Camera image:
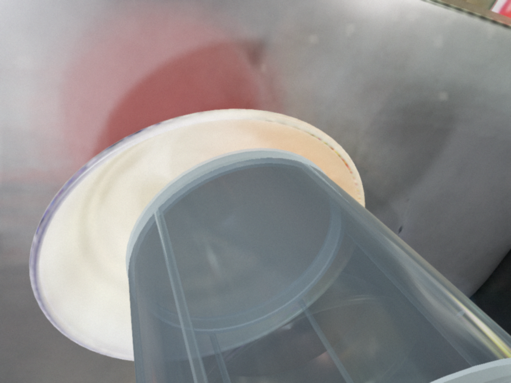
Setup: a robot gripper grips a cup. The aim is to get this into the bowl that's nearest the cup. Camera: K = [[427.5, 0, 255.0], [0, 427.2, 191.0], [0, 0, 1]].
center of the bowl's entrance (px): (216, 262)
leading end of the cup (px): (239, 244)
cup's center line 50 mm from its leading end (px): (272, 309)
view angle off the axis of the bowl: 49°
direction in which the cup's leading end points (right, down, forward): [-0.36, -0.55, 0.75]
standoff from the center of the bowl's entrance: 6.5 mm
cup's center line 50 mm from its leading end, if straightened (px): (268, 313)
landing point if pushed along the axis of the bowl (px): (236, 236)

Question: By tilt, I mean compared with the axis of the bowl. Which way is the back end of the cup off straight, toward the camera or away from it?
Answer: Toward the camera, by 2°.

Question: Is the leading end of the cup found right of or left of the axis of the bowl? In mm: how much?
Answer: right, 16.5 mm

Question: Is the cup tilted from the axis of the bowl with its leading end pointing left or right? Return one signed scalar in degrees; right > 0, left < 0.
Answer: -3

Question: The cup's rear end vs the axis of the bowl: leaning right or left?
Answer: right

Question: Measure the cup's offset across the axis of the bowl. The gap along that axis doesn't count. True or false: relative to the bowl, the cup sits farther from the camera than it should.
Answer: False

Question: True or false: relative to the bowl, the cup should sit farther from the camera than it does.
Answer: True
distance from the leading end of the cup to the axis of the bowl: 22.4 mm
